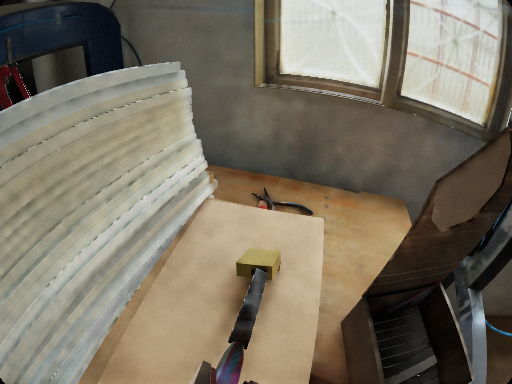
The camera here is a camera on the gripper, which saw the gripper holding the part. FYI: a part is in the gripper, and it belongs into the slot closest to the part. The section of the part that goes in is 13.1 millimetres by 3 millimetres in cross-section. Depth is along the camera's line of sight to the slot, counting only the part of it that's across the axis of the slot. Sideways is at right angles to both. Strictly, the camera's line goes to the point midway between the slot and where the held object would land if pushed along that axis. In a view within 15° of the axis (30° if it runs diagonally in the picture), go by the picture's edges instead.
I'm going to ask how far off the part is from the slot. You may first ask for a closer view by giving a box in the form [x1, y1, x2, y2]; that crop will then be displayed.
[220, 220, 320, 320]
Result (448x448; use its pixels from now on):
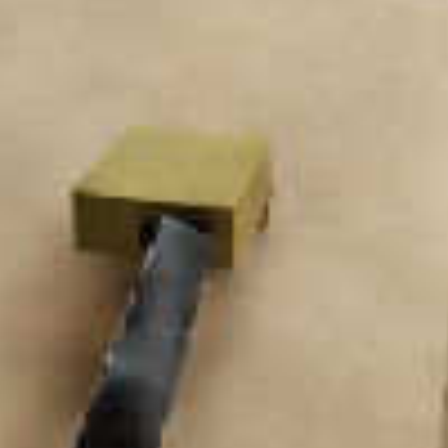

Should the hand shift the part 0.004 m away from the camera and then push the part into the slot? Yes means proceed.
No. Tilt the part's tail end 7° left, pivoting on its leading end. Turn it 25° counterclockwise, as seen from its tail end. Then make that move, and guide it straight in.

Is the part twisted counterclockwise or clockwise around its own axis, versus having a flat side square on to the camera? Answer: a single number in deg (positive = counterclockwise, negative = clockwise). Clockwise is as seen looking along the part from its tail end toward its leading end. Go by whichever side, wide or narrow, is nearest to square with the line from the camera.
-9

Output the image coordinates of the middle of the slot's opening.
(175, 237)

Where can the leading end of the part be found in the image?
(187, 230)

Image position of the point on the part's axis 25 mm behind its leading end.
(169, 288)

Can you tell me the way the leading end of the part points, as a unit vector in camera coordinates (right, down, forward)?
[0.17, -0.14, 0.98]

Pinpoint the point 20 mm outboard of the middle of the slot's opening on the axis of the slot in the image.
(149, 279)

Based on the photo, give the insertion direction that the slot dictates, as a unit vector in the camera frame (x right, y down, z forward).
[0.29, -0.11, 0.95]

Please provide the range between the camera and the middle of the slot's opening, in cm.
22.6 cm

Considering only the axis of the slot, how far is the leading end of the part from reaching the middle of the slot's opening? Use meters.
0.001 m

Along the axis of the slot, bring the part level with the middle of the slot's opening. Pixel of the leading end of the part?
(189, 228)
